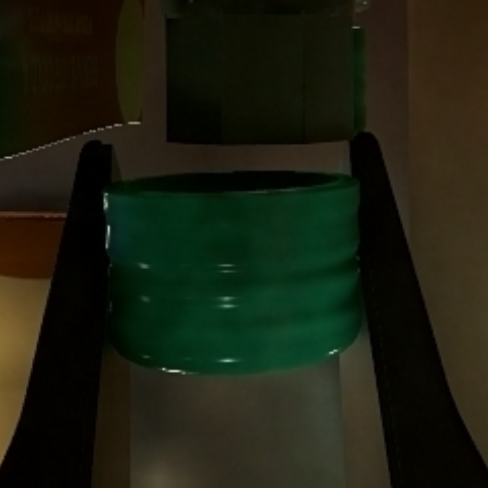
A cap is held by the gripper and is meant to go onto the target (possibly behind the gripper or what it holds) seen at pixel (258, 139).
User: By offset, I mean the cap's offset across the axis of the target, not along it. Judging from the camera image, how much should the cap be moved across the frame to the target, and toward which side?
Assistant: 2.8 mm toward the right
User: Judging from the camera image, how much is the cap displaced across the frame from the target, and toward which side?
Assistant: 2.8 mm toward the left
